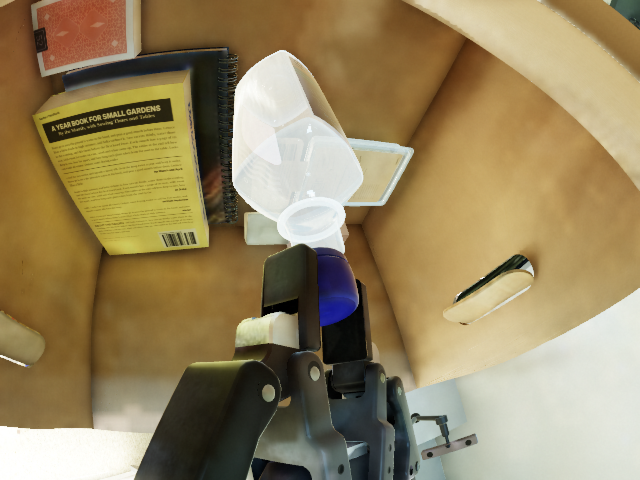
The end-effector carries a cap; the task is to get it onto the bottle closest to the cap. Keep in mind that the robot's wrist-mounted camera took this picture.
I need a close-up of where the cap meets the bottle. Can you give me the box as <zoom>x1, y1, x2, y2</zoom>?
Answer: <zoom>230, 220, 370, 360</zoom>
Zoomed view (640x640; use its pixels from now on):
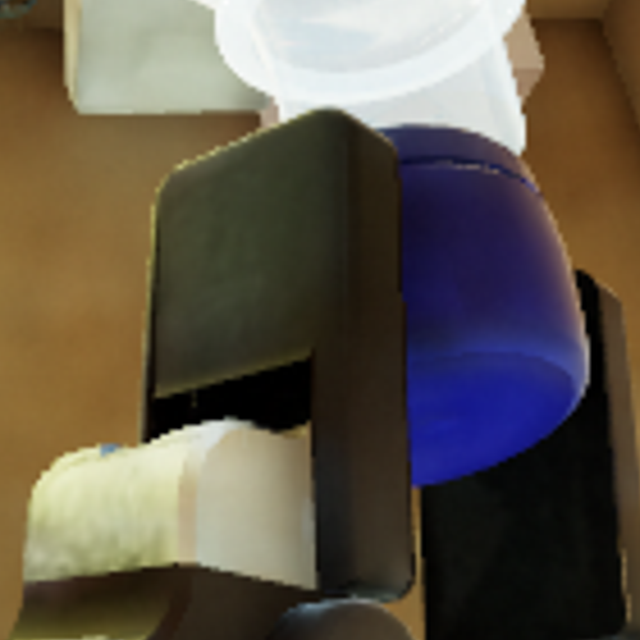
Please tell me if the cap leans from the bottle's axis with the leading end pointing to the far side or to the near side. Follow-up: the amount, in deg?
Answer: 7° to the far side
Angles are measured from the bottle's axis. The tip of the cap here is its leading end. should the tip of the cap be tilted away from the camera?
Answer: no
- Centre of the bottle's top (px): [413, 159]
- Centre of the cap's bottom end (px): [380, 221]
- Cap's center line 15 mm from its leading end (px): [414, 357]
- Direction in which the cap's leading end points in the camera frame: [-0.21, -0.74, 0.64]
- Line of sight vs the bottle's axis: 60°
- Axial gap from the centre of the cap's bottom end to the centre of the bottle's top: 5.3 mm
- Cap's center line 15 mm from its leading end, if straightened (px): [415, 365]
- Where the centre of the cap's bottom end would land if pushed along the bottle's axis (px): [369, 174]
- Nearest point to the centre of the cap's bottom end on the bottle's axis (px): [425, 207]
